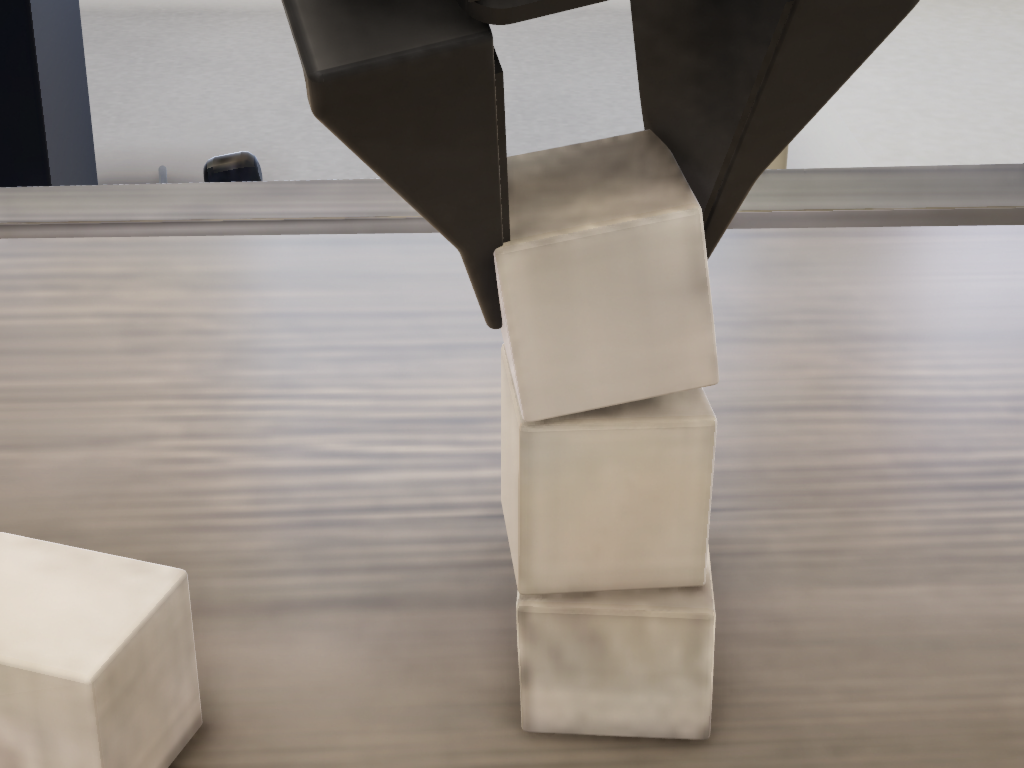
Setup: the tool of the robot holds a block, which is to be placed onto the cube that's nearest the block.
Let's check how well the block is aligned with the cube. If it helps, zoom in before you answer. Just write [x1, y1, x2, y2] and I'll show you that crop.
[450, 70, 880, 500]
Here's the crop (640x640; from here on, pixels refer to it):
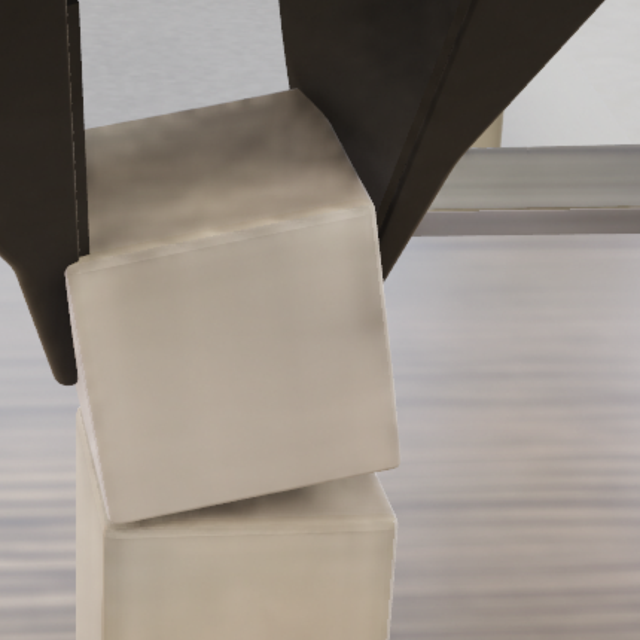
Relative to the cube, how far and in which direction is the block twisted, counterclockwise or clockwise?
It's twisted 2° counterclockwise.
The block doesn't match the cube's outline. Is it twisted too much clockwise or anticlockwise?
anticlockwise
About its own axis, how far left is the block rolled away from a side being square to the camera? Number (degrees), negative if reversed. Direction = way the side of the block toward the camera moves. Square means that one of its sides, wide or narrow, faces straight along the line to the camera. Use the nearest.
-6
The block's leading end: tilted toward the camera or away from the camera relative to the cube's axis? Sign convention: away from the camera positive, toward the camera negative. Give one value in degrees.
+5
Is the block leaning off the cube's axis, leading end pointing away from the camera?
yes
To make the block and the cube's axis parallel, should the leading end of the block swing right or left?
left
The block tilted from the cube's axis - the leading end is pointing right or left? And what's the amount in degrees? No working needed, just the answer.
right, 9°
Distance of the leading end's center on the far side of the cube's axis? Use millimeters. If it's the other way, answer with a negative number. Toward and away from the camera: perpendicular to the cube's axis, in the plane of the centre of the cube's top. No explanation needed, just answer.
-0.5
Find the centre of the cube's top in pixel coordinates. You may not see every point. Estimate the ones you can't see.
(231, 456)
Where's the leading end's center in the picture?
(232, 424)
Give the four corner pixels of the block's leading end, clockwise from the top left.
(73, 381), (343, 330), (406, 470), (110, 527)
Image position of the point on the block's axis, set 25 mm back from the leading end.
(202, 203)
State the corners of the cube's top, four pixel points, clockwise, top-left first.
(75, 398), (346, 389), (401, 519), (102, 529)
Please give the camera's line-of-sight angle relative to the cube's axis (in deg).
63°
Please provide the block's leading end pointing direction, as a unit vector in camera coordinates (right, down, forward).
[0.14, 0.84, 0.52]
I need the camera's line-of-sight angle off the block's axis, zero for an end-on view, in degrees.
59°
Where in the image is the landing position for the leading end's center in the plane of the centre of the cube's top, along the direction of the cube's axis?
(231, 458)
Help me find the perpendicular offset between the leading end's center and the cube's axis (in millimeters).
0.5 mm
